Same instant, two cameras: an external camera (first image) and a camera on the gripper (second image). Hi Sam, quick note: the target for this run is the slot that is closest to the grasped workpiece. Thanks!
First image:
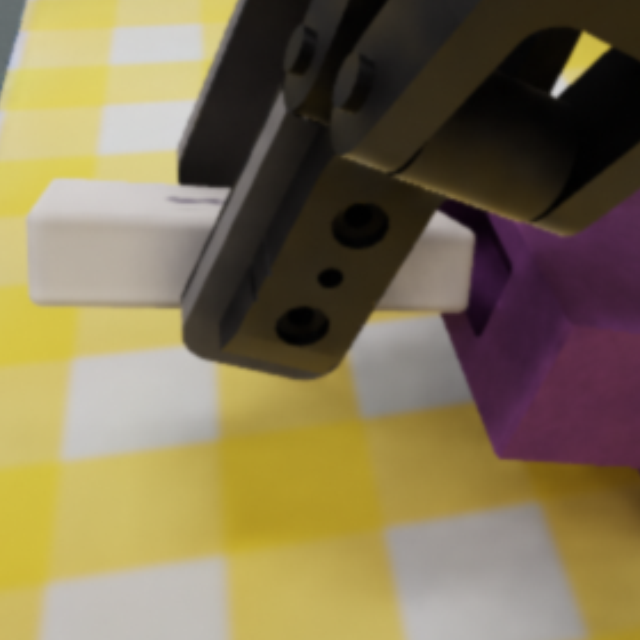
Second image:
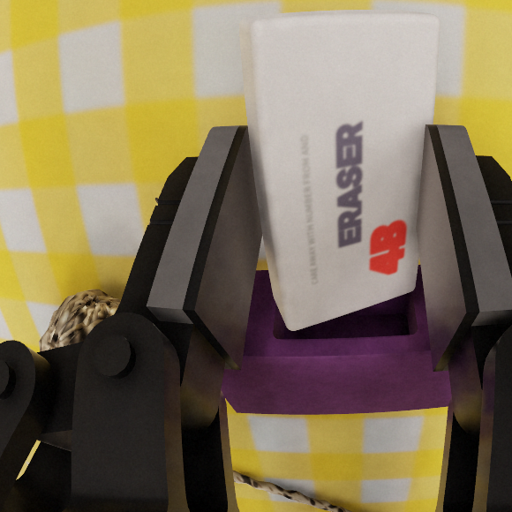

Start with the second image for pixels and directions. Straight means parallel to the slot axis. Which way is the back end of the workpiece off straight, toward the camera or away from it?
Away from the camera, by 9.1°.
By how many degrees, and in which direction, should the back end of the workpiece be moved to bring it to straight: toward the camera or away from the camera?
9.1°, toward the camera
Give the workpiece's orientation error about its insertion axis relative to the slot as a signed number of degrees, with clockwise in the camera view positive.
-23.2°
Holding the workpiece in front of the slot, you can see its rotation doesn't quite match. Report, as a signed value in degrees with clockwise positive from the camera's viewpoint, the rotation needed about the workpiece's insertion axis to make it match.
+23.2 degrees
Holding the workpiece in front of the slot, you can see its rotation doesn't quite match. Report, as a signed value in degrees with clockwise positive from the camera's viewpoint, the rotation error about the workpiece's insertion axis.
-23.2 degrees
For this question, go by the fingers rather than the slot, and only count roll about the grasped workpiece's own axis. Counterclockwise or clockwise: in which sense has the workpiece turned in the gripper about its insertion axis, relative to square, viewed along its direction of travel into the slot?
Counterclockwise
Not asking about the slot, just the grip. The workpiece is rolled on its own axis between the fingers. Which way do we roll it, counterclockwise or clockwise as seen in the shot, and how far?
Clockwise, 24.9°
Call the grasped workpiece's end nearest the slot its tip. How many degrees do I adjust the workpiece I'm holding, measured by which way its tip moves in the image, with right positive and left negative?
1.6°
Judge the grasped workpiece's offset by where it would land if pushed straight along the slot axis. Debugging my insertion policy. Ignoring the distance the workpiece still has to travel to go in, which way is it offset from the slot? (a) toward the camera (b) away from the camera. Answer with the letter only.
b
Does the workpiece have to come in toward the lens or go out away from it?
in
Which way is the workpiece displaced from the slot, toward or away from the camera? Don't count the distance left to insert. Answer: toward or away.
away
